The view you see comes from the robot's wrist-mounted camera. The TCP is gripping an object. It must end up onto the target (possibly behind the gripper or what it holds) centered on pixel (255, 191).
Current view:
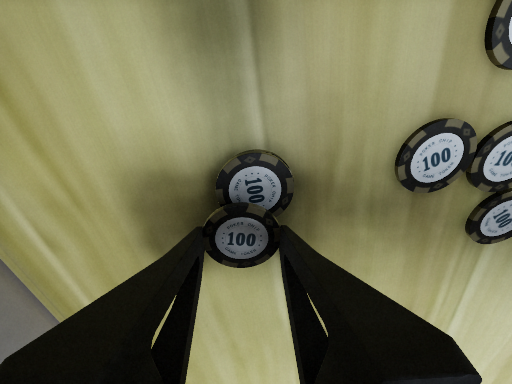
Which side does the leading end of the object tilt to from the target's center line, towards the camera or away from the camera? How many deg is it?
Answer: towards, 0.6°

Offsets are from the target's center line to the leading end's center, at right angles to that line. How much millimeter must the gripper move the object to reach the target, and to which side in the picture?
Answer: 8.2 mm to the right

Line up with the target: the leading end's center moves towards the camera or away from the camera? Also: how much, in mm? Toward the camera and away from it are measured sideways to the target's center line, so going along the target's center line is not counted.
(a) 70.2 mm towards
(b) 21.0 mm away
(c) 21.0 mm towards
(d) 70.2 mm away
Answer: c

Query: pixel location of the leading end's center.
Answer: (241, 235)

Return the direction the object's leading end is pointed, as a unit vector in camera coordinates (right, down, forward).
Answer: [-0.06, -0.47, 0.88]

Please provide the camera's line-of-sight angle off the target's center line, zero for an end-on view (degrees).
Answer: 27.2°

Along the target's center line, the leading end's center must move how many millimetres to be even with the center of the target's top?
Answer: 8.3 mm

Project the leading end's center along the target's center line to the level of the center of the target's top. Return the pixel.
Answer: (241, 225)

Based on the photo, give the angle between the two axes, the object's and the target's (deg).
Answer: 0.7°
